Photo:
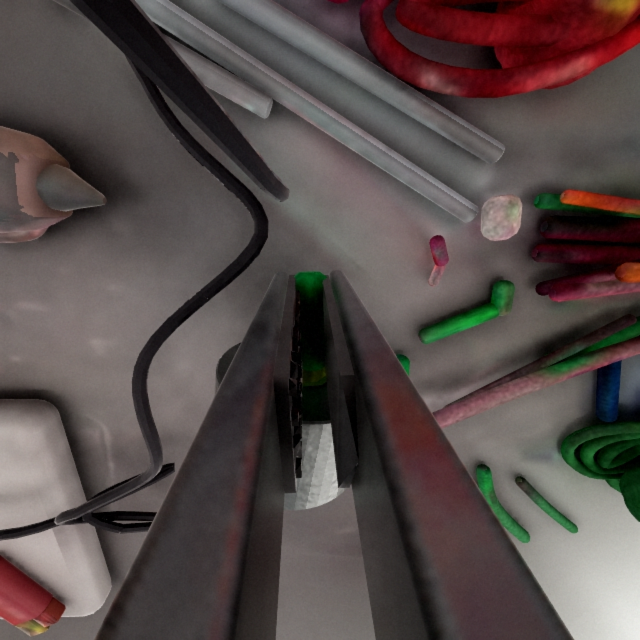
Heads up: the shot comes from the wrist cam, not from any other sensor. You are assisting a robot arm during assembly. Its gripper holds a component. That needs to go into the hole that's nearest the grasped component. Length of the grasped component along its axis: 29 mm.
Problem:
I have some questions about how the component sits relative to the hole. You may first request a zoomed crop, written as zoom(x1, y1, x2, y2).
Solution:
zoom(180, 240, 410, 470)
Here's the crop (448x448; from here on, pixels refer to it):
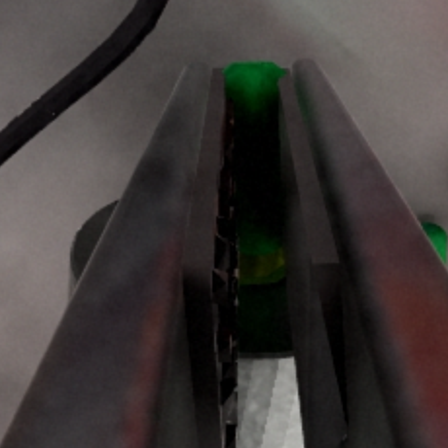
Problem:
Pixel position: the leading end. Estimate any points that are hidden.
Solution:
(258, 247)
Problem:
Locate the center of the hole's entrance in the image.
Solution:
(234, 249)
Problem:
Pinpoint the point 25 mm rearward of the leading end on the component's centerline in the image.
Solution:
(252, 87)
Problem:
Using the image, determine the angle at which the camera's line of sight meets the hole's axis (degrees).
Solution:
60 deg
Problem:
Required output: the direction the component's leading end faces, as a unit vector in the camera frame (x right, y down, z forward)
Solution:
[0.03, 0.98, 0.21]
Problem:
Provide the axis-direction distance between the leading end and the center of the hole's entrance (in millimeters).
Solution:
2.7 mm
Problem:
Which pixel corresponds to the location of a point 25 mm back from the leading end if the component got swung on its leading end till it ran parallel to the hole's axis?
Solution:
(285, 93)
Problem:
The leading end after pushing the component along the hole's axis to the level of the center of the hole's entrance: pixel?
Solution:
(255, 262)
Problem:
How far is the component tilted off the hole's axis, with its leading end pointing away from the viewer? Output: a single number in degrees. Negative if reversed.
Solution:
-7
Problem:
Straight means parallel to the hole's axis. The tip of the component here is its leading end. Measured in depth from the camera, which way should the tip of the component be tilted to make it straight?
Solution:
Away from the camera
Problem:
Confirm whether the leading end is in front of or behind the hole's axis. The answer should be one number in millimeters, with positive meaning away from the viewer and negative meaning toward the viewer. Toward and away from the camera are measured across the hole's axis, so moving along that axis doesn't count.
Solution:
-3.0
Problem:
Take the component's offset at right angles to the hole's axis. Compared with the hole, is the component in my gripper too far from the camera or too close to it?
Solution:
It's too close to the camera.
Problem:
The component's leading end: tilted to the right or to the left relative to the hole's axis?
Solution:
right
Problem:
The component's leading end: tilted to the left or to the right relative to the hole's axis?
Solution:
right
